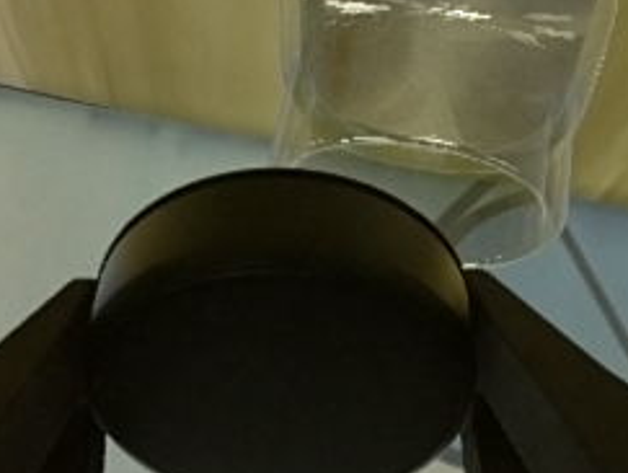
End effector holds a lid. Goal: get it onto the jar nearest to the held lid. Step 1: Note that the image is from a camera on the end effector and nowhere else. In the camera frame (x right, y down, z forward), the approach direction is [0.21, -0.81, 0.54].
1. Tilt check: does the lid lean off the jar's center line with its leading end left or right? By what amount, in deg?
Left, 8°

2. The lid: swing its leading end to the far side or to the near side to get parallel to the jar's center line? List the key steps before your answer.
If it were straight, the lid would be seen about 72° from end-on
It's seen about 45° from end-on
Its back end leans 72 - 45 = 27° to the near side, so its leading end points to the far side
Answer: Near side

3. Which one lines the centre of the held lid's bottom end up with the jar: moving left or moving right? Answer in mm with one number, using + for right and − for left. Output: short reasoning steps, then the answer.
Leading end at (282, 316), jar at (414, 214)
Gap along the axis ≈ 16.1 mm
Pushed straight on, it lands at (309, 194)
Its miss has a component of 107.4 px left
Scale that way ≈ 8.15 px/mm
Offset = 107.4 / 8.15 = 13.2 mm
Answer: 13.2

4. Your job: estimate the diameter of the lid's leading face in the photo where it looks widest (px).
376 px

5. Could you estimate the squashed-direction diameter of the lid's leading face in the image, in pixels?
266 px

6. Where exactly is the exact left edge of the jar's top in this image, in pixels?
(263, 187)

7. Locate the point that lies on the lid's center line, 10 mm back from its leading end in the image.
(279, 380)

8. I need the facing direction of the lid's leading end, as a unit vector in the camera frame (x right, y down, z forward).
[0.04, -0.48, 0.87]

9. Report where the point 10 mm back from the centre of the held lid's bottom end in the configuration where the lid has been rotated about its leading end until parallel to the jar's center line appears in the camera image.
(264, 398)
